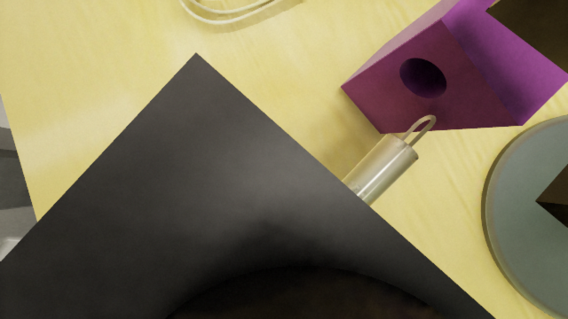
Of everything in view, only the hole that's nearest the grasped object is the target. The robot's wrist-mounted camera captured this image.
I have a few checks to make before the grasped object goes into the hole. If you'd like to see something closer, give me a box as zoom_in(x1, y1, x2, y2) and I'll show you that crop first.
zoom_in(340, 30, 520, 210)
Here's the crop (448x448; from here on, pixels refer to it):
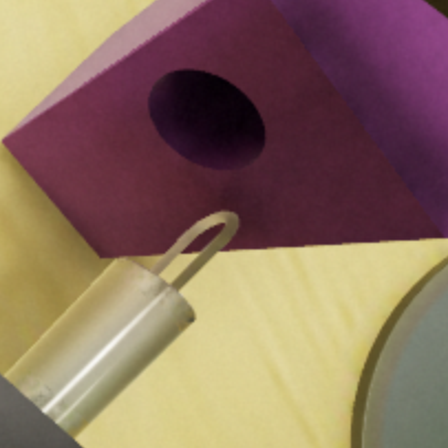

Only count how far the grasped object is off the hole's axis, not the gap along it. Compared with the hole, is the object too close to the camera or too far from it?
Too far

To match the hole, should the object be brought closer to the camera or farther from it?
Closer

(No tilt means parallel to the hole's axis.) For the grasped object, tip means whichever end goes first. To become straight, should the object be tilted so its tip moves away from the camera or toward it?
It should be tilted so its tip moves away from the camera.
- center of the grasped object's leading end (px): x=229, y=212
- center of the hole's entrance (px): x=202, y=122
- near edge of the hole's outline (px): x=233, y=84
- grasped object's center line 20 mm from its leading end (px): x=150, y=293
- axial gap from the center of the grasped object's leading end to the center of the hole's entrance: 2 mm
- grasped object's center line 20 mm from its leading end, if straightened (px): x=152, y=287
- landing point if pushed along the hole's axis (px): x=235, y=206
